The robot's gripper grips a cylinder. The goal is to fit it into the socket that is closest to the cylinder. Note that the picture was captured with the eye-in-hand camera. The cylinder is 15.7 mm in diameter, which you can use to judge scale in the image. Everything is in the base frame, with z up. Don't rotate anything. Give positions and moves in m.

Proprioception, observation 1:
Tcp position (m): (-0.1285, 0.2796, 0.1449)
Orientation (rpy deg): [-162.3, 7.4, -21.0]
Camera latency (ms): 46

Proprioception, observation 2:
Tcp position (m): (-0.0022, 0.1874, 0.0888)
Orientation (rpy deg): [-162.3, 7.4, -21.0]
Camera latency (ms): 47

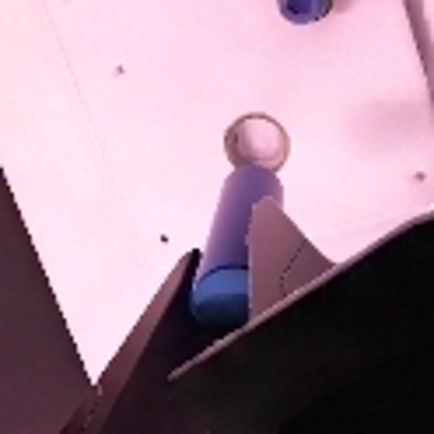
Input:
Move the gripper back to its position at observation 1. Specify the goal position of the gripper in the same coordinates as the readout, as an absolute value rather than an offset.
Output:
(-0.1285, 0.2796, 0.1449)

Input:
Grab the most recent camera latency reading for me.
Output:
47 ms

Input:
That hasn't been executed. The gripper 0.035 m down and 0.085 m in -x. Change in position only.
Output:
(-0.0850, 0.0000, -0.0350)
